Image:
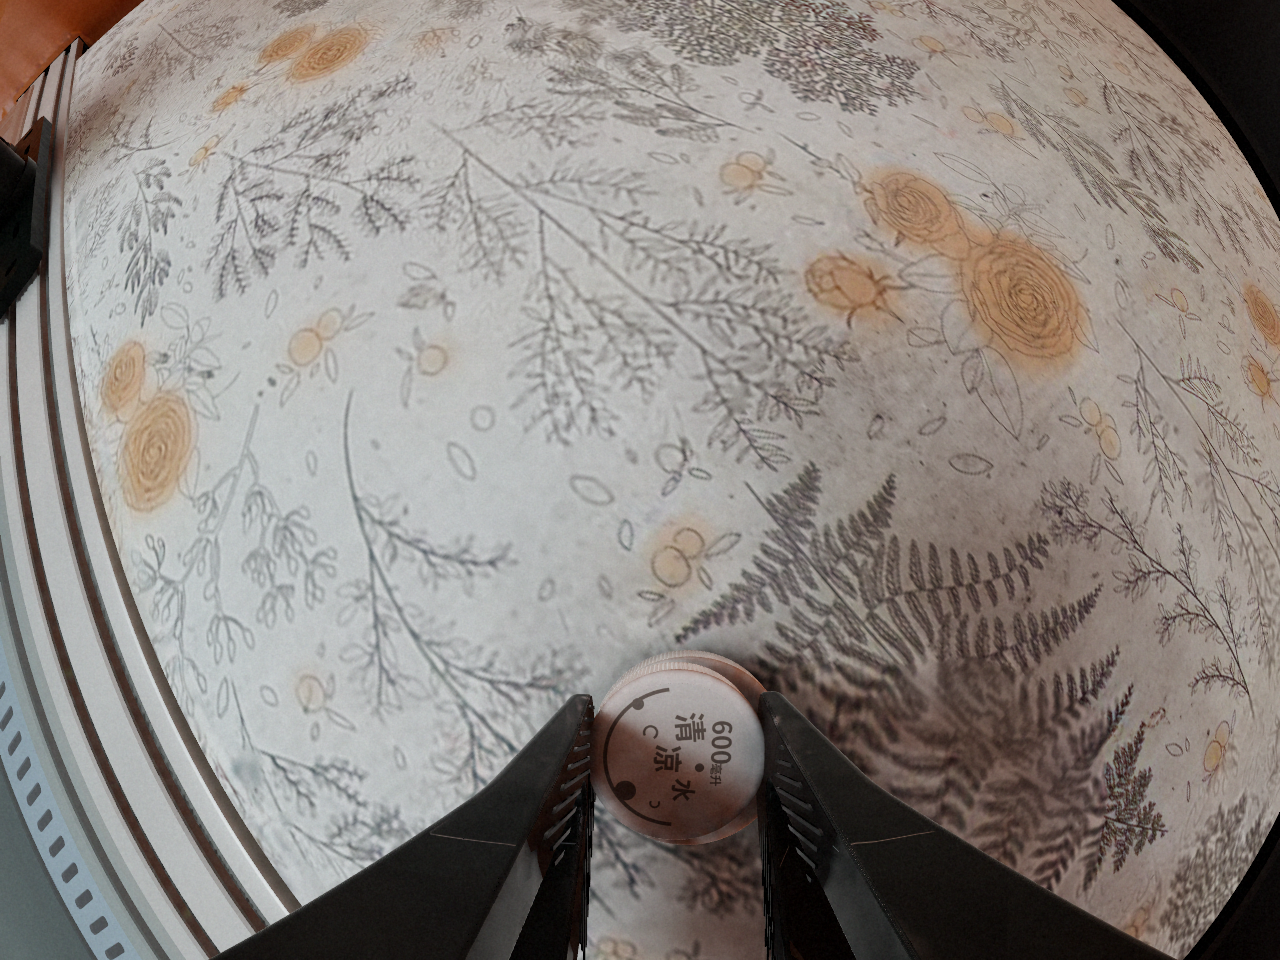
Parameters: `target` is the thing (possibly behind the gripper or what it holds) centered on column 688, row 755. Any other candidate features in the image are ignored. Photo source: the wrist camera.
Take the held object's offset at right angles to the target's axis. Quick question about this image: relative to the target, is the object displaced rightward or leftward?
It's displaced leftward.
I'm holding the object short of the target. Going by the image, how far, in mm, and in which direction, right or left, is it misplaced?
2.6 mm, left
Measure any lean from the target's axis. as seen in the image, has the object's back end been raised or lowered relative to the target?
it's been raised.
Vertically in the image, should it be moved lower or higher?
Lower
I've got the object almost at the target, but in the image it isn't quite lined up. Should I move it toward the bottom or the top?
bottom
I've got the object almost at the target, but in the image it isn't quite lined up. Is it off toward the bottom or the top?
top
